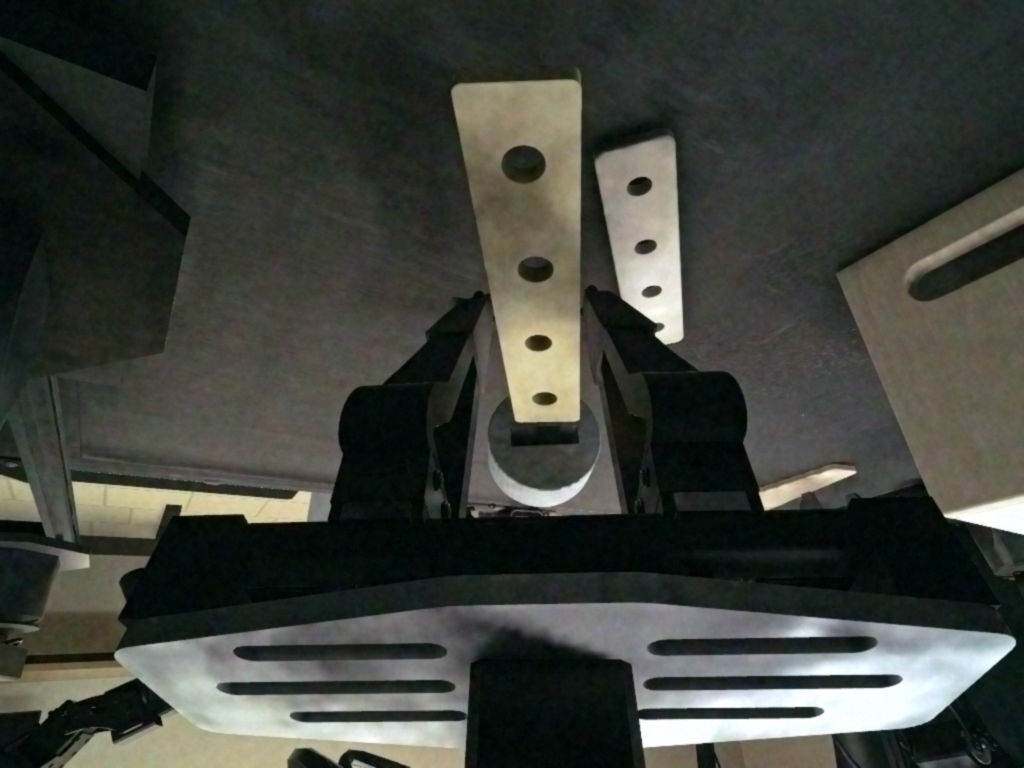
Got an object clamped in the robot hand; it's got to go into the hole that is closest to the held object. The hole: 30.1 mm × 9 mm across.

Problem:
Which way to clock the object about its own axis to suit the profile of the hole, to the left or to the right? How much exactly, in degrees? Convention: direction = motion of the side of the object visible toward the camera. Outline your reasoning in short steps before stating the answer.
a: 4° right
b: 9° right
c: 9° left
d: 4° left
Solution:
Across its leading end, its midline runs from (516, 417) to (578, 415)
Matched to the hole, that would run from (516, 419) to (578, 413)
So it's rolled about 4° to the left
=> a

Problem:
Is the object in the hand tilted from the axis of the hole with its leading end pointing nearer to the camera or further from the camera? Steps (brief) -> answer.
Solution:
Leading end at (547, 416)
50 mm back along its center line: (542, 346)
If it were straight, that would be at (560, 357)
The difference has a component of 7.9 px further from the camera
At about 2.41 px/mm, that's 7.9 / 2.41 = 3.3 mm
Its back end leans asin(3.3 / 50) = 4° that way, so its leading end points nearer to the camera
=> Nearer

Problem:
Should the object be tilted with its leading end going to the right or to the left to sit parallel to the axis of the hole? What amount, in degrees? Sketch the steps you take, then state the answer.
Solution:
Leading end at (547, 416)
50 mm back along its center line: (542, 346)
If it were straight, that would be at (560, 357)
The difference has a component of 20.8 px to the left
At about 2.82 px/mm, that's 20.8 / 2.82 = 7.4 mm
Its back end leans asin(7.4 / 50) = 9° that way, so its leading end points to the right
=> Left, 9°

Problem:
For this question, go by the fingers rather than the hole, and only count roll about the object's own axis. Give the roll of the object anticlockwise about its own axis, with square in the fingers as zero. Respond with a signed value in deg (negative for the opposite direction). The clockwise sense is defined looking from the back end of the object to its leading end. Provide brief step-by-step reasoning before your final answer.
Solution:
Across its leading end, its midline runs from (516, 417) to (578, 415)
Square in the fingers, that would run from (516, 417) to (578, 414)
So it's rolled about 2° clockwise
=> -2

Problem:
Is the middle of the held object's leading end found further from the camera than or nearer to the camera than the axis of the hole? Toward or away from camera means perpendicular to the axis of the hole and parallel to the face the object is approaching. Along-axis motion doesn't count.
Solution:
Further

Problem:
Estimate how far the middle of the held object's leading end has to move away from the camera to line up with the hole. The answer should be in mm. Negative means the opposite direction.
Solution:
-3.9
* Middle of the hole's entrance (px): (544, 435)
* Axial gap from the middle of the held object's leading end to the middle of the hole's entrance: 12.3 mm
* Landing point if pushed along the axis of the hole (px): (545, 427)
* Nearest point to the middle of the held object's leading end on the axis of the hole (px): (547, 424)
